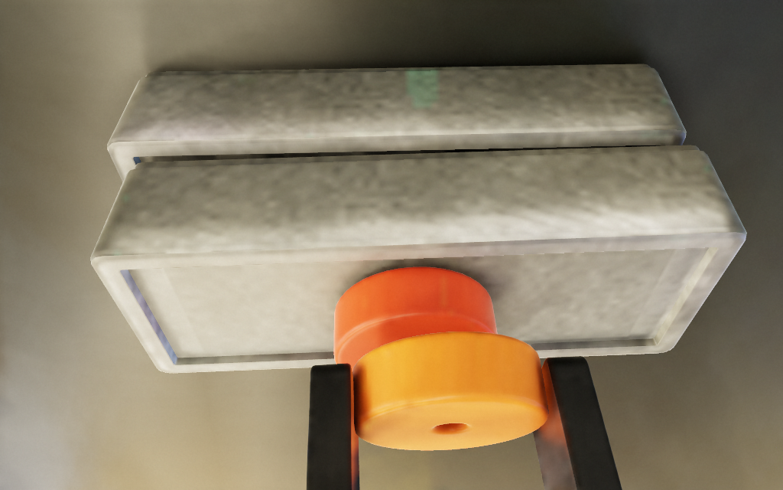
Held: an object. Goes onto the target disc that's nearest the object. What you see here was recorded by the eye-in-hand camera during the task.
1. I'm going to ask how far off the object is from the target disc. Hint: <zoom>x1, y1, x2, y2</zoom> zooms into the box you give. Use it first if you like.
<zoom>310, 30, 770, 490</zoom>
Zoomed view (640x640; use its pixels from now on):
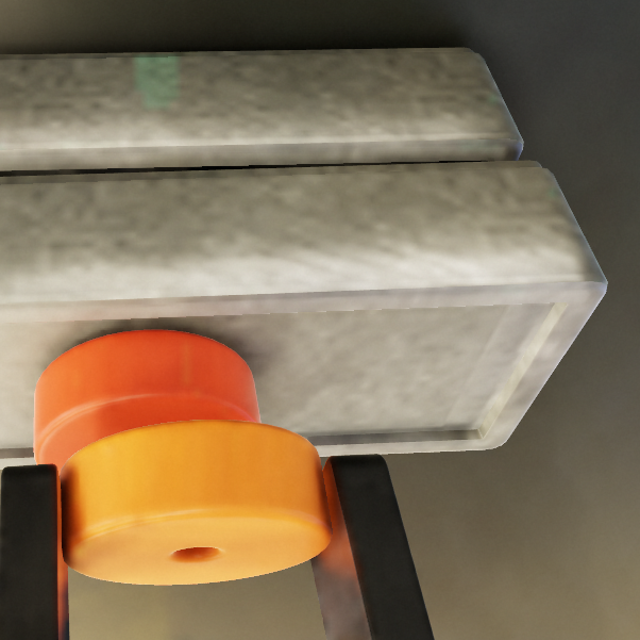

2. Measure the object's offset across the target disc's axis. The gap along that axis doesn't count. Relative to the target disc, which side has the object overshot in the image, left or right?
Right

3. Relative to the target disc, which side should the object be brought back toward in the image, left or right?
Left

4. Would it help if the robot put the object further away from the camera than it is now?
Yes

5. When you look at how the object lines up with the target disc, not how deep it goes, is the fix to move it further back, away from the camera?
Yes

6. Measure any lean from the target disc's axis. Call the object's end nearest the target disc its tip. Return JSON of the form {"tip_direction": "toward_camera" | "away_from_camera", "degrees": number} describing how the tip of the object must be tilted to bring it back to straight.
{"tip_direction": "away_from_camera", "degrees": 8}

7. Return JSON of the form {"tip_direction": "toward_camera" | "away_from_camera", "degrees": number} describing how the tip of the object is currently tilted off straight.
{"tip_direction": "toward_camera", "degrees": 8}
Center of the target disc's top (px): (148, 458)
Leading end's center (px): (188, 466)
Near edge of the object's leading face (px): (187, 416)
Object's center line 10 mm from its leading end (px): (195, 542)
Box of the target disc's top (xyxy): [34, 397, 264, 508]
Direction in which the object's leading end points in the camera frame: [-0.05, -0.86, 0.50]
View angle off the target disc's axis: 62 degrees
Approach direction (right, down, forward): [-0.03, -0.79, 0.61]
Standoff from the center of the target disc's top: 8.0 mm
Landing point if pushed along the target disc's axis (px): (183, 413)
